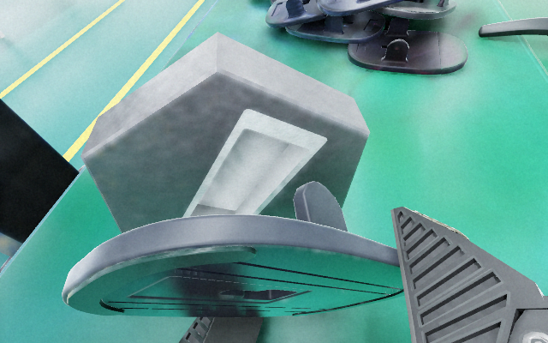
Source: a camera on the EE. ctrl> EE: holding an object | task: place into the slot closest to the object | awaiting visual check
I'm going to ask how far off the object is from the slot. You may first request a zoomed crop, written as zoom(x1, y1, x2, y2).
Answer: zoom(80, 13, 410, 343)
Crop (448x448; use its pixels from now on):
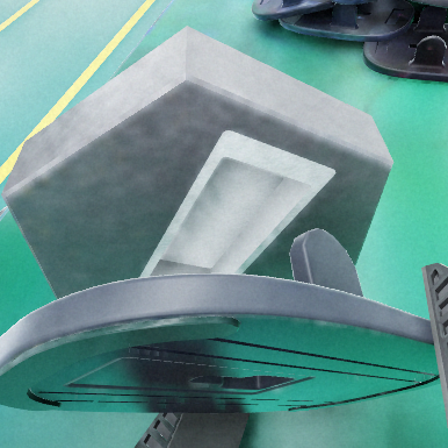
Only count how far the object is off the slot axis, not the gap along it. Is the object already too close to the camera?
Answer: Yes
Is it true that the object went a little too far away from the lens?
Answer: No
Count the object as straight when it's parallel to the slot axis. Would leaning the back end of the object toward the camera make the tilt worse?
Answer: No
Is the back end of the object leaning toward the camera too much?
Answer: No
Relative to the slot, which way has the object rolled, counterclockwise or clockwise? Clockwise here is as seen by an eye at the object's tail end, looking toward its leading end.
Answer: clockwise
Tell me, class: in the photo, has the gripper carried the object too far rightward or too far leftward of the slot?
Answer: It has carried it too far rightward.
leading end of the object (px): x=238, y=276
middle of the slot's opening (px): x=216, y=243
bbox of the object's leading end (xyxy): [163, 222, 336, 313]
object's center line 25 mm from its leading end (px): x=245, y=366
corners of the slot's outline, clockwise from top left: x=223, y=155, x=313, y=185, x=212, y=297, x=142, y=287
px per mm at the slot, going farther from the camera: 1.8
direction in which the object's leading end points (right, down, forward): [-0.11, -0.82, 0.56]
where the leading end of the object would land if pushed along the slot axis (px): x=235, y=236
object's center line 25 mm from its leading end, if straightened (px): x=246, y=364
